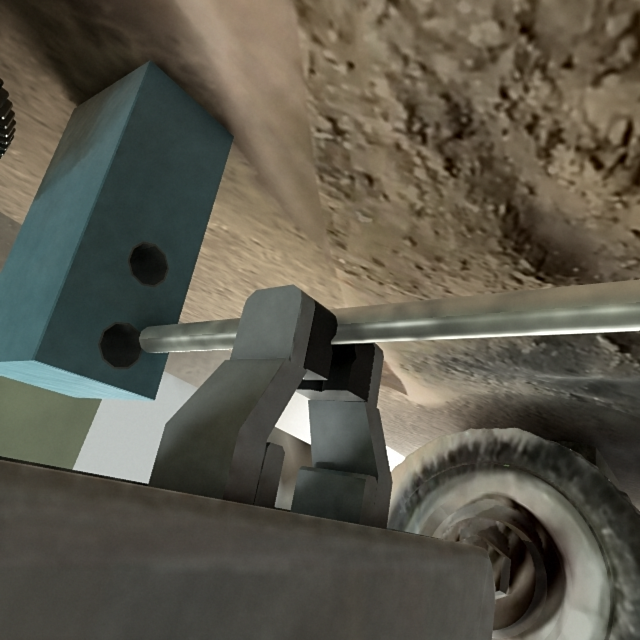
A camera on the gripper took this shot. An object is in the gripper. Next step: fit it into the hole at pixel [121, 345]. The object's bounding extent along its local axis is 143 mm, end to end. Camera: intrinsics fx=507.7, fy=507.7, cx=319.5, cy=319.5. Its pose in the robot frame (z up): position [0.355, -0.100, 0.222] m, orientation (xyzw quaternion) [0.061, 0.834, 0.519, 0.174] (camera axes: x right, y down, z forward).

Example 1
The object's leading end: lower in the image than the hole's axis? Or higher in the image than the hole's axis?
Higher

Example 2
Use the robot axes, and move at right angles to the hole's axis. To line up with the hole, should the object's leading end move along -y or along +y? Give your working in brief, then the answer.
Move down in the image ≈ 1.2 mm, along [-0.15, 0.46, 0.88]
Move farther from the camera ≈ -10.3 mm, along [-0.28, 0.83, -0.48]
y: 1.2 × 0.46 + -10.3 × 0.83 = -8.0 mm
So: -y

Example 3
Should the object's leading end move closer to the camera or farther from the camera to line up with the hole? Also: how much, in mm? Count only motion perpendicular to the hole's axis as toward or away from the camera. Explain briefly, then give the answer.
Leading end at (150, 339), hole at (121, 345)
Gap along the axis ≈ 0.6 mm
Pushed straight in, it lands at (149, 339)
Its miss has a component of 28.2 px farther from the camera
Scale that way ≈ 2.74 px/mm
Offset = 28.2 / 2.74 = 10.3 mm
So: 10.3 mm closer

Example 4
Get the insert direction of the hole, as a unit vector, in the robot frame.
[0.95, 0.32, 0.00]

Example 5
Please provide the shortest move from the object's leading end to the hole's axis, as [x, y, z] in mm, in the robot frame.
[2.7, -8.0, 6.0]

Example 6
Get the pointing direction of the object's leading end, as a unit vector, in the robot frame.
[0.95, 0.30, 0.01]

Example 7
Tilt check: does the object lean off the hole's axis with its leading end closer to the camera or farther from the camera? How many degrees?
1° closer
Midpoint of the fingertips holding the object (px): (322, 314)
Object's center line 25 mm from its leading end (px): (200, 336)
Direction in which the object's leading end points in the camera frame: [-0.81, 0.07, 0.59]
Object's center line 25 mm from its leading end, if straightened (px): (199, 336)
